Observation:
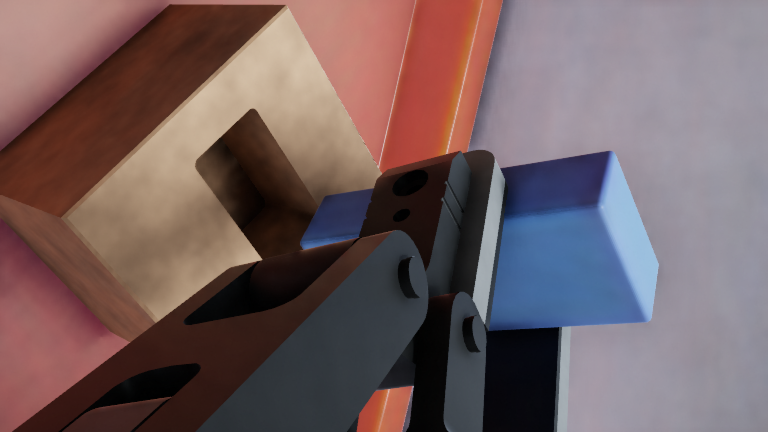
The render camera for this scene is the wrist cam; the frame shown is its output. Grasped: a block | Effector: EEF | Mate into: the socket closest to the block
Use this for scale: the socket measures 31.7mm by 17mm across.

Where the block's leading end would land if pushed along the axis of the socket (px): [325, 262]
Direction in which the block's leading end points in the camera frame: [-0.85, 0.14, 0.51]
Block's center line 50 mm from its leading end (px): [573, 238]
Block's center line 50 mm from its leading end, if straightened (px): [542, 330]
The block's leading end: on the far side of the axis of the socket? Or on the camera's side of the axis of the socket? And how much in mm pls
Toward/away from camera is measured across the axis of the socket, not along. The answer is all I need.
Far side, 21.1 mm
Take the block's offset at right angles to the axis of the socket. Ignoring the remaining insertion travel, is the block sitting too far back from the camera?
Yes.
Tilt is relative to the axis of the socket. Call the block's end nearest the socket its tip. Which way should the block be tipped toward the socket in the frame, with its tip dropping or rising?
rising
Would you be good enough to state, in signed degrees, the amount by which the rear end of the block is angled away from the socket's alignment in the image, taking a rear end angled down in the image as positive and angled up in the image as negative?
-20°
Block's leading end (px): [344, 268]
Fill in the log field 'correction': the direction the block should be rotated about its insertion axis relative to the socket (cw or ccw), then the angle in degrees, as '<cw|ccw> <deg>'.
ccw 2
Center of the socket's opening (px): [264, 194]
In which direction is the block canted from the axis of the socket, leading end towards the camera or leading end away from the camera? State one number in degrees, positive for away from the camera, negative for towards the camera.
-10
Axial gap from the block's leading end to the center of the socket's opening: 5.9 mm
